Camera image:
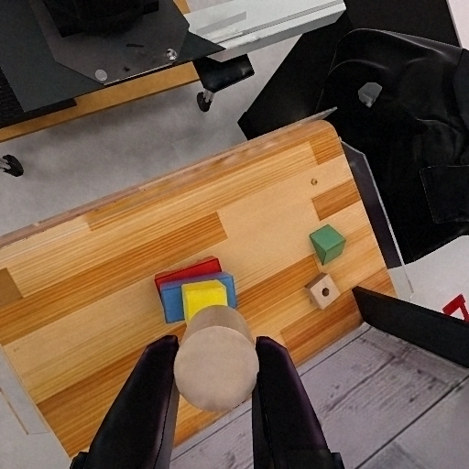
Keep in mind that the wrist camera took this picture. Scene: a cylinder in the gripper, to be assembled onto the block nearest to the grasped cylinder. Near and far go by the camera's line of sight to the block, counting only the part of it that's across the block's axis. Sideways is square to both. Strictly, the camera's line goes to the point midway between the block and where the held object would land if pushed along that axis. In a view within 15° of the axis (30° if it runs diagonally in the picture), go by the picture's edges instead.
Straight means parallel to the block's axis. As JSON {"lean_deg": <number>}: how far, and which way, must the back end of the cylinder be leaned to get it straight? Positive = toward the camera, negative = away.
{"lean_deg": -8}
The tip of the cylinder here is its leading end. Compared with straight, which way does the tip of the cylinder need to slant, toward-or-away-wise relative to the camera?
Toward the camera
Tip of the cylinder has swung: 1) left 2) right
2
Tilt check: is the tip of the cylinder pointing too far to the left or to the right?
right
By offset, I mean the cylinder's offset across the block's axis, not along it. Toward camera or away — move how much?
12.5 mm away from the camera.
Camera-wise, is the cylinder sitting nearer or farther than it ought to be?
nearer
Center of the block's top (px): (207, 309)
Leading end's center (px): (217, 336)
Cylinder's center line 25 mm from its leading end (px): (216, 362)
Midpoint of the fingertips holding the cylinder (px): (216, 351)
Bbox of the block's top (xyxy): [184, 286, 229, 332]
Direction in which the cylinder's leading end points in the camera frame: [-0.05, 0.02, 1.00]
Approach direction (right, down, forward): [-0.27, -0.01, 0.96]
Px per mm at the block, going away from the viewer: 1.3
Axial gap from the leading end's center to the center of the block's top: 74.7 mm
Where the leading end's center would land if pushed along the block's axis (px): (195, 296)
